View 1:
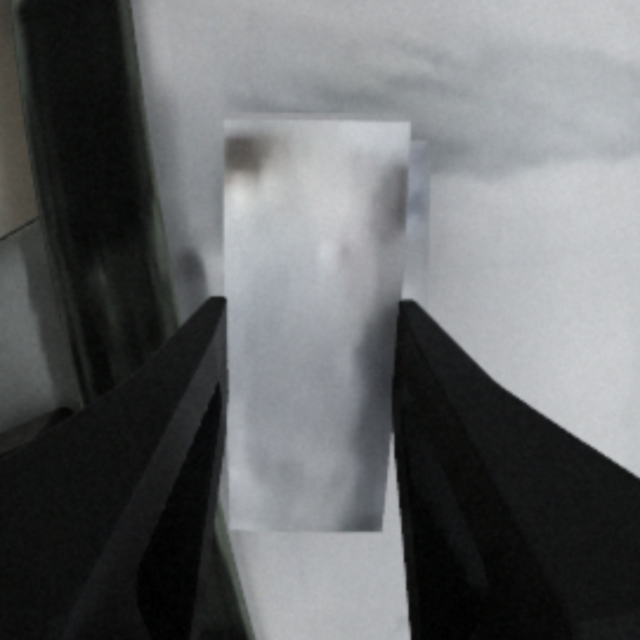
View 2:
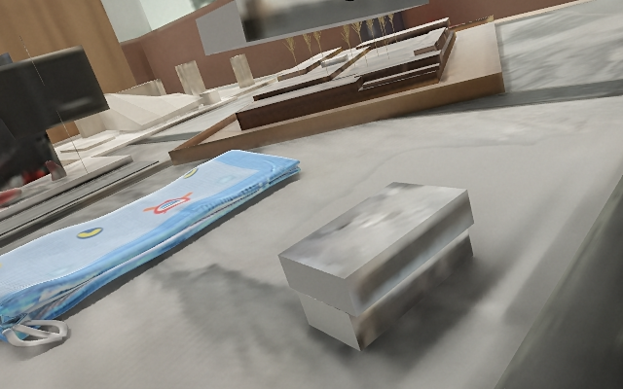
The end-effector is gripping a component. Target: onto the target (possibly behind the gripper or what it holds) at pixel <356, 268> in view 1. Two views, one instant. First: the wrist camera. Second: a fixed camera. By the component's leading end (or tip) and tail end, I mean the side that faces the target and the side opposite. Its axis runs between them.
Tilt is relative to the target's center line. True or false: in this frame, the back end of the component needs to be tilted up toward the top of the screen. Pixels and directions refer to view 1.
True
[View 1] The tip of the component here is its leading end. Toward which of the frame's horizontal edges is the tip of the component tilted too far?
Toward the top edge
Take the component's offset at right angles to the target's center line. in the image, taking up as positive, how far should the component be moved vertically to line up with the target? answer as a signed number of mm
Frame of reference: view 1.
-9 mm
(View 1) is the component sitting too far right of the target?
no
